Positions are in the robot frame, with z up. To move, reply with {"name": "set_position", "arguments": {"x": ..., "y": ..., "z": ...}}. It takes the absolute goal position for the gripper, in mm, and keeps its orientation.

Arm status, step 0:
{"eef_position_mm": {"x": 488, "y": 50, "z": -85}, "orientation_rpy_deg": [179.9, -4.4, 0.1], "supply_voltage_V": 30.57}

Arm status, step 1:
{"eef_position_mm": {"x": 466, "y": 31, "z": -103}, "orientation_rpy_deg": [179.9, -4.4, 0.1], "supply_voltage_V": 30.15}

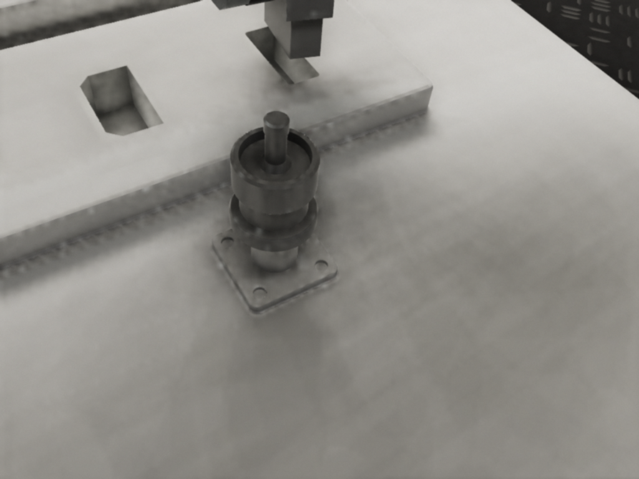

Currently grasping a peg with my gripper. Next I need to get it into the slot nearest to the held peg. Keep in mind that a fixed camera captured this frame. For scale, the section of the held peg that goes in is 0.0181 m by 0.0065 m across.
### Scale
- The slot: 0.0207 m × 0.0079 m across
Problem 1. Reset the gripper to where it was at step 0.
{"name": "set_position", "arguments": {"x": 488, "y": 50, "z": -85}}
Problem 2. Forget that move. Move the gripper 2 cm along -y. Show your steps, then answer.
Now at {"x": 466, "y": 31, "z": -103}
Move by {"x": 0, "y": -20, "z": 0}
x: 466 + 0 = 466
y: 31 - 20 = 11
z: -103 + 0 = -103
So: {"name": "set_position", "arguments": {"x": 466, "y": 11, "z": -103}}
